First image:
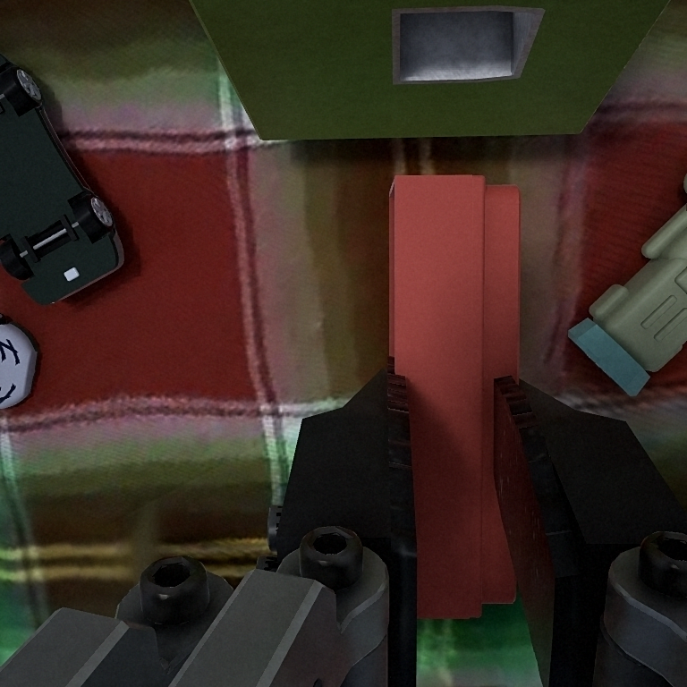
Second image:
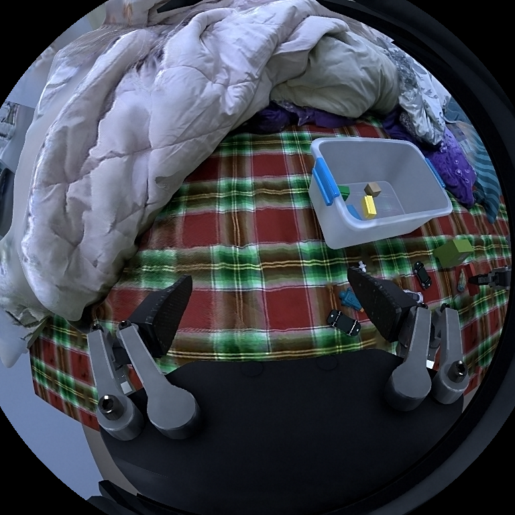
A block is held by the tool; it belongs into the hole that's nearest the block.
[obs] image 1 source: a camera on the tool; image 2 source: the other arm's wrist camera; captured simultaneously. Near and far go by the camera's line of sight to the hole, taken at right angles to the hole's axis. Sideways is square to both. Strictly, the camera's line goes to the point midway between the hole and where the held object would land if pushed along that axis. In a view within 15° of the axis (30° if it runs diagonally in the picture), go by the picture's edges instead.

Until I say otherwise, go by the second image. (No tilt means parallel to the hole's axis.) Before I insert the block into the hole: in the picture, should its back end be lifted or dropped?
Lifted
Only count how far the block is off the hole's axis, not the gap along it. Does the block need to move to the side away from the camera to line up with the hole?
Yes
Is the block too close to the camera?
Yes.
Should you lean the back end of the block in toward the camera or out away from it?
toward
